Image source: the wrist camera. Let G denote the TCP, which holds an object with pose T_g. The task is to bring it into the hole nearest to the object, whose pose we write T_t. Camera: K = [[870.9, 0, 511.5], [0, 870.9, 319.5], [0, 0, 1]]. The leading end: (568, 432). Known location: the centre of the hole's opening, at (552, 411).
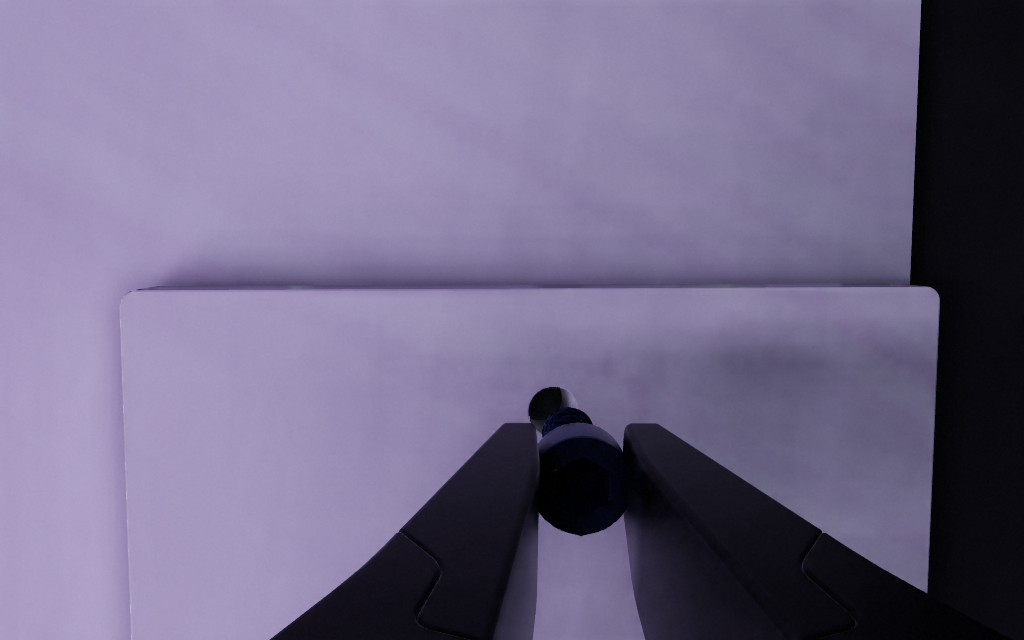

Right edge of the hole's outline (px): (576, 410)
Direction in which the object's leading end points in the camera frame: [0.00, -0.11, 0.99]
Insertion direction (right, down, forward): [-0.14, -0.08, 0.99]
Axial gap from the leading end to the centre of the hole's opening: 26 mm
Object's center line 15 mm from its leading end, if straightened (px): (590, 455)
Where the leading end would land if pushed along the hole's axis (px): (539, 402)
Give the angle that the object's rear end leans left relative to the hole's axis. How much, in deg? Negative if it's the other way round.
8
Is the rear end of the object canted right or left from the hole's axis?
Left
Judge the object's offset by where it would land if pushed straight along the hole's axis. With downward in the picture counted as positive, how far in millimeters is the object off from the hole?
-2 mm
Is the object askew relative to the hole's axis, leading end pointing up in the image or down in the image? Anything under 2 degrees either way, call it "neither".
neither
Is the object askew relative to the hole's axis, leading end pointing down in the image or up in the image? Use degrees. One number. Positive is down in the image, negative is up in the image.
-2
